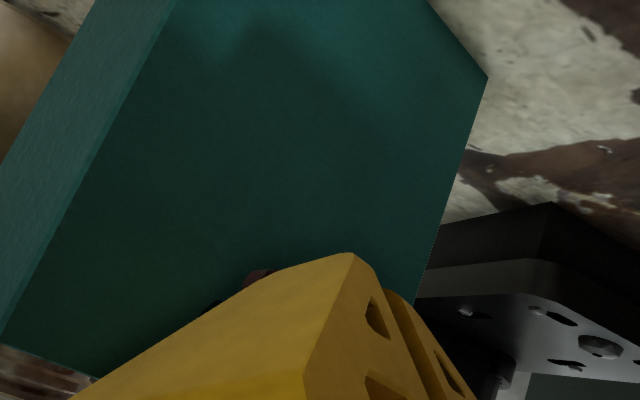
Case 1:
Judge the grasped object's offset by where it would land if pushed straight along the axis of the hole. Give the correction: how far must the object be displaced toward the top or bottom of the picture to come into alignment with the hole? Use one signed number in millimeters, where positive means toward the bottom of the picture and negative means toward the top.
+5.9 mm
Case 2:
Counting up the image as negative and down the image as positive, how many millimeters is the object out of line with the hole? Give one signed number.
-5.9 mm
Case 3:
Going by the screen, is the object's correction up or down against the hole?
The correction is down on the screen.
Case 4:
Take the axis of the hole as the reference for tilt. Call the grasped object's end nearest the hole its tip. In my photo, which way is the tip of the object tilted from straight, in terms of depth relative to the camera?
Toward the camera
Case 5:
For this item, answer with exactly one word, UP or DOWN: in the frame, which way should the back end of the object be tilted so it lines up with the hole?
DOWN
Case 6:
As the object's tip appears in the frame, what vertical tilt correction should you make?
Tip tilted up
